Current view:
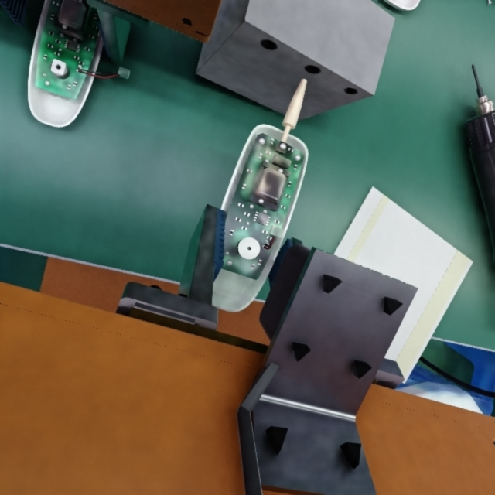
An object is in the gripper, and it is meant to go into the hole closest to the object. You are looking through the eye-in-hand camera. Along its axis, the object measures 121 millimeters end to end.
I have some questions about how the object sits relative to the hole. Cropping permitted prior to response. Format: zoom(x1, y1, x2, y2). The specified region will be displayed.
zoom(240, 20, 360, 140)
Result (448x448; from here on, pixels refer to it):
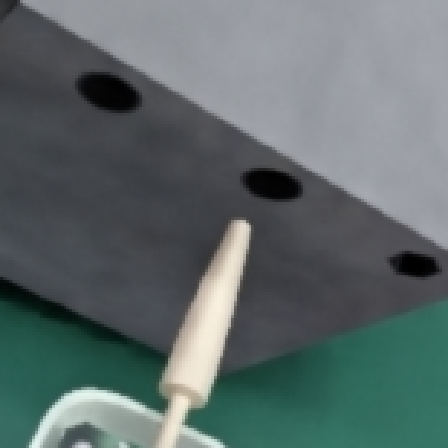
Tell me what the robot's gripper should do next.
Tilt the object's back end 4.2° right and 4.9° away from the camera, pivoting on its leading end. Shift the object 2.7 mm right and 5.9 mm away from the camera. Then guide it straight in.
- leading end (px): (241,225)
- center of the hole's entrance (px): (272,185)
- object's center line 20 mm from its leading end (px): (192,364)
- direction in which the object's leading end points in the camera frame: [0.33, -0.94, 0.04]
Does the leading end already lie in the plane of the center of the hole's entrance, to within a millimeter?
no
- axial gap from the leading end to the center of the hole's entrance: 9.1 mm
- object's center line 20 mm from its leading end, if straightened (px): (202,372)
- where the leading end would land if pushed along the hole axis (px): (258,158)
